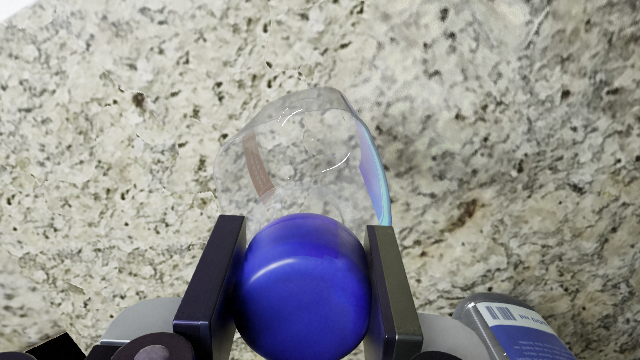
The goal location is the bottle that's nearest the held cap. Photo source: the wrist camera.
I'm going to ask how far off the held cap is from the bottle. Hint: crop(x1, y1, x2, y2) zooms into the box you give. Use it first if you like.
crop(240, 120, 460, 340)
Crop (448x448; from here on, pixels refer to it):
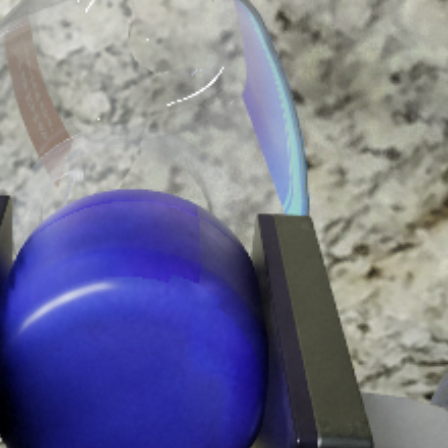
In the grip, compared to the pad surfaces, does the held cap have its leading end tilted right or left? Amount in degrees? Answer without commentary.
0°
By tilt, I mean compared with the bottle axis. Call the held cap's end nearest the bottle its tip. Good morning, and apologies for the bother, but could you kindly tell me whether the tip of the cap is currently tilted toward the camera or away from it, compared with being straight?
Toward
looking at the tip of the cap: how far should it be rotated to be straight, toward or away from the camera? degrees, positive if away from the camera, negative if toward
+2°
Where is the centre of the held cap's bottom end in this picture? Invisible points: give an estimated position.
[134, 303]
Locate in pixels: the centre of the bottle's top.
[124, 240]
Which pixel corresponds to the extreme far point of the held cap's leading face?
[125, 408]
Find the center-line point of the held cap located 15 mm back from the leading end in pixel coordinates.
[128, 379]
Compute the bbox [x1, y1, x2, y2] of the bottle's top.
[19, 141, 228, 332]
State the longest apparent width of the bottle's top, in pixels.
210 px
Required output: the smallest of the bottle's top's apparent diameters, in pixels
190 px
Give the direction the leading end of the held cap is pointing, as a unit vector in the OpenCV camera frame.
[0.01, -0.33, 0.95]
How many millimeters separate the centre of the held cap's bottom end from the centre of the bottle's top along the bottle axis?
18.3 mm
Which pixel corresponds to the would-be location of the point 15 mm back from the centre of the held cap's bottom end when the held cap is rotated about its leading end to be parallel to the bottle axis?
[130, 374]
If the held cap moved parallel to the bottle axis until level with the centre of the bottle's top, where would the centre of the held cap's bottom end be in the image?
[137, 239]
